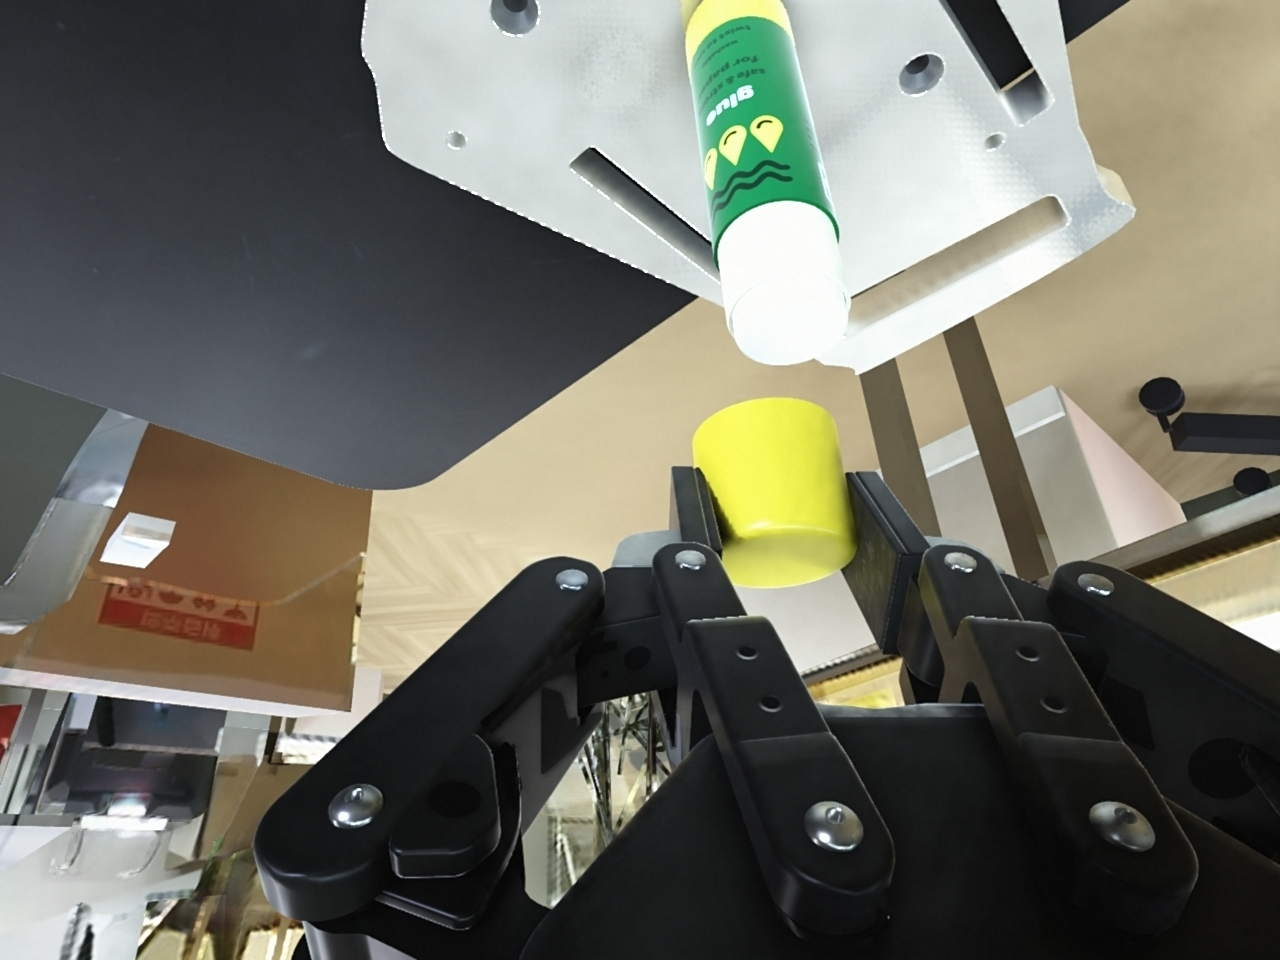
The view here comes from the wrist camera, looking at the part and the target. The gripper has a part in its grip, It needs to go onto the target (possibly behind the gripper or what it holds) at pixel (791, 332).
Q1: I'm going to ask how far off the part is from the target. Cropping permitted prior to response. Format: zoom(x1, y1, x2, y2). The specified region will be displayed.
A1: zoom(530, 240, 980, 690)
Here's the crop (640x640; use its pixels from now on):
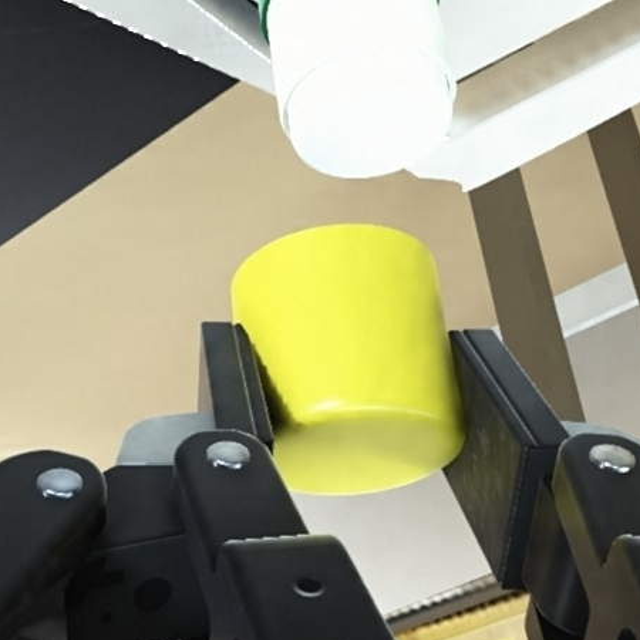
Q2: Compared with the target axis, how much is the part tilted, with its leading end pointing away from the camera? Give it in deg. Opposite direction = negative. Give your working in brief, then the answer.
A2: Leading end at (332, 282)
20 mm back along its center line: (348, 398)
If it were straight, that would be at (349, 398)
The difference has a component of 0.4 px towards the camera
At about 2.98 px/mm, that's 0.4 / 2.98 = 0.1 mm
Its tail end leans asin(0.1 / 20) = 0° that way
So: 0
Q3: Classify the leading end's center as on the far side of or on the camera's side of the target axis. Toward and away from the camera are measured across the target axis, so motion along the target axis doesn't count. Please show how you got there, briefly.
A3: Leading end at (332, 282), target at (372, 131)
Gap along the axis ≈ 19.6 mm
Pushed straight on, it lands at (317, 180)
Its miss has a component of 37.8 px away from the camera
Scale that way ≈ 3.9 px/mm
Offset = 37.8 / 3.9 = 9.7 mm
So: far side
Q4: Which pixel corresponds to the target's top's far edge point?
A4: (377, 179)
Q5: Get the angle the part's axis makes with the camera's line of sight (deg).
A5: 58 degrees
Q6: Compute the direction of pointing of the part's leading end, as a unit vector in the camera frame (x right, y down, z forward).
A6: [-0.04, -0.87, 0.50]
